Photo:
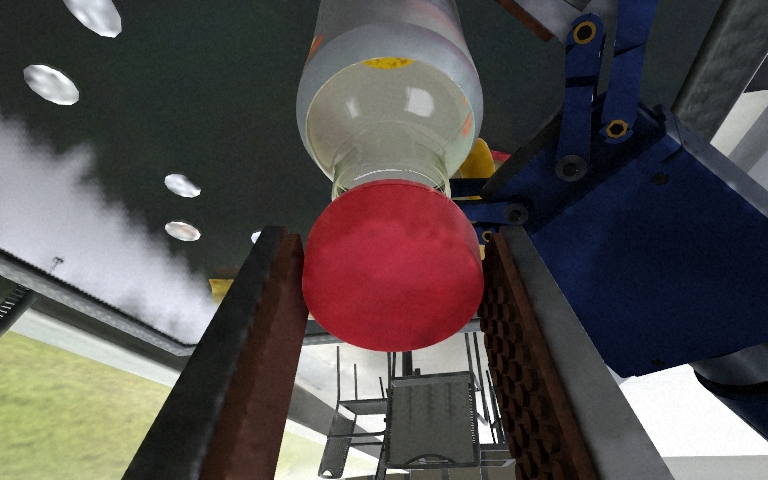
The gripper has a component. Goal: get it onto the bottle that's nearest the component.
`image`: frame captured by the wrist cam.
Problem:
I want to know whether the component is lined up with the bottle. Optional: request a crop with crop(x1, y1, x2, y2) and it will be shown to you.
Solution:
crop(270, 140, 490, 360)
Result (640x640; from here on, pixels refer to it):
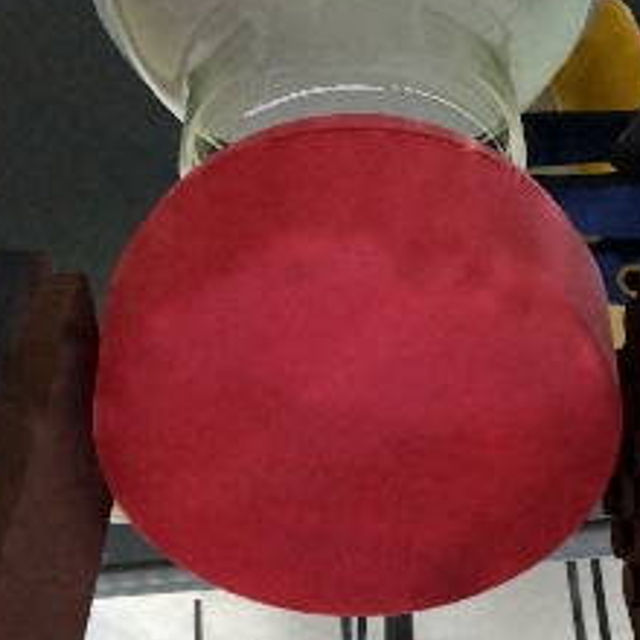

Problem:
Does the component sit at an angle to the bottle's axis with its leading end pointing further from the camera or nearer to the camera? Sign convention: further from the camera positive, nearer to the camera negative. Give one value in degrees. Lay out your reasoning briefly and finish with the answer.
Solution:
If it were straight, the component would be seen about 55° from end-on
It's seen about 37° from end-on
Its back end leans 55 - 37 = 18° nearer to the camera, so its leading end points further from the camera
=> 18

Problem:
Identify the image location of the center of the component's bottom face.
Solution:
(354,308)

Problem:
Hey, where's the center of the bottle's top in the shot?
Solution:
(352,205)

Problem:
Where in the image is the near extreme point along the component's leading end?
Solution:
(351,104)

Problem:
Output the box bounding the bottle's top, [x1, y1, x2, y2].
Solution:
[186, 83, 519, 300]

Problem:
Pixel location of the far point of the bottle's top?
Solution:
(354,302)

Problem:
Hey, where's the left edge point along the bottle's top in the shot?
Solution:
(186,209)

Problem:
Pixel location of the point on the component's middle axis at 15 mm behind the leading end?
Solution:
(356,434)

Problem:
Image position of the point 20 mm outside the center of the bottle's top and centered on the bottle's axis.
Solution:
(356,399)

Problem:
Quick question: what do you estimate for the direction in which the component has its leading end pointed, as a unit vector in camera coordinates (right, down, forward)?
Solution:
[0.01, -0.59, 0.81]

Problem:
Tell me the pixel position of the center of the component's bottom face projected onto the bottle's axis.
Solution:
(354,306)

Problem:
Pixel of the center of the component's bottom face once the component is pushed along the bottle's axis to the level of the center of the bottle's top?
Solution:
(352,207)
